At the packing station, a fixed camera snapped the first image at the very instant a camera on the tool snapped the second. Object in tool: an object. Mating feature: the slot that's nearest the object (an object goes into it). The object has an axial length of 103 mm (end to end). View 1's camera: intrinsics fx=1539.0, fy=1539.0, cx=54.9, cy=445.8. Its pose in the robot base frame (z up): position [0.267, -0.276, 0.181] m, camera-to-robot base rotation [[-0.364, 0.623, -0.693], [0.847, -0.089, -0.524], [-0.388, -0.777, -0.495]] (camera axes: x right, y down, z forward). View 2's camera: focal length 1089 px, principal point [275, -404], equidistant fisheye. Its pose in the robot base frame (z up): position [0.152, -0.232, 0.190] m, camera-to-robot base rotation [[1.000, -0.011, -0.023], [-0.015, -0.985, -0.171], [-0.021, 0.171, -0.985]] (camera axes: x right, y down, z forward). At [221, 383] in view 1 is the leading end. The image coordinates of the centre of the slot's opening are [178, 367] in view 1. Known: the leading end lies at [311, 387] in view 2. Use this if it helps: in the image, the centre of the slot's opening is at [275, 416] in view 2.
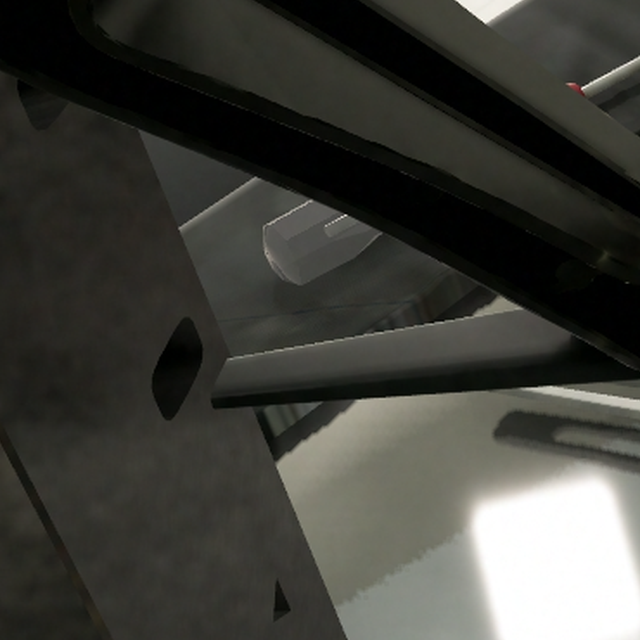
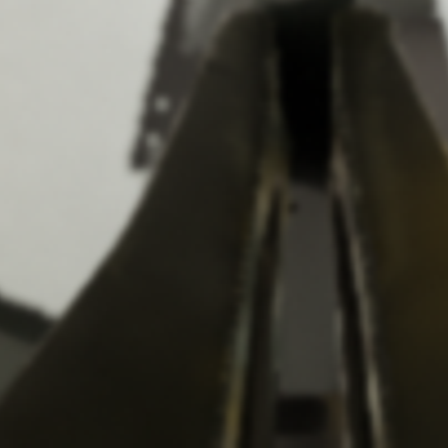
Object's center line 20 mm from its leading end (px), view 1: [420, 359]
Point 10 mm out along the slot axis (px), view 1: [267, 356]
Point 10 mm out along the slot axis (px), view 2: [274, 368]
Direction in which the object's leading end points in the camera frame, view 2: [0.03, 0.99, 0.16]
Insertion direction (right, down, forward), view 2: [0.01, 0.99, 0.17]
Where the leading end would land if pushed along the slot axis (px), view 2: [310, 417]
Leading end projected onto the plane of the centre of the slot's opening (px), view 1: [164, 390]
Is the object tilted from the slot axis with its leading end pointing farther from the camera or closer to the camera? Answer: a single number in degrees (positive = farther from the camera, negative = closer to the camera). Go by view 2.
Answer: -0.6
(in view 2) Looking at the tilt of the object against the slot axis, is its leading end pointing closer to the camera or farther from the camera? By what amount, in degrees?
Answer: 0.6° closer
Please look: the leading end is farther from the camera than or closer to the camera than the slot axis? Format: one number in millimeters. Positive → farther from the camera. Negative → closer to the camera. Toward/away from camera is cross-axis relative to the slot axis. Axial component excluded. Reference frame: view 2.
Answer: -0.3
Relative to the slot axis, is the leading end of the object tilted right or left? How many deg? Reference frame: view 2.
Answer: 1.1° right
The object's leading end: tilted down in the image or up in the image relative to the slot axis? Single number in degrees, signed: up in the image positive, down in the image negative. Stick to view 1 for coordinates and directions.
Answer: -0.1
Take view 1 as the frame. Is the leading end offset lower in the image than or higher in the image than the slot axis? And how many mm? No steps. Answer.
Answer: 2.1 mm lower
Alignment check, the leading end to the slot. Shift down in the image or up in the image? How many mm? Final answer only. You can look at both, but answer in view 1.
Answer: 2.1 mm up
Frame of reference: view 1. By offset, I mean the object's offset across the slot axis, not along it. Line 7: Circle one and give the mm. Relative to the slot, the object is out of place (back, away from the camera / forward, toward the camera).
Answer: Forward, toward the camera, 3.7 mm
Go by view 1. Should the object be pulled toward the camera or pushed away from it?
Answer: pushed
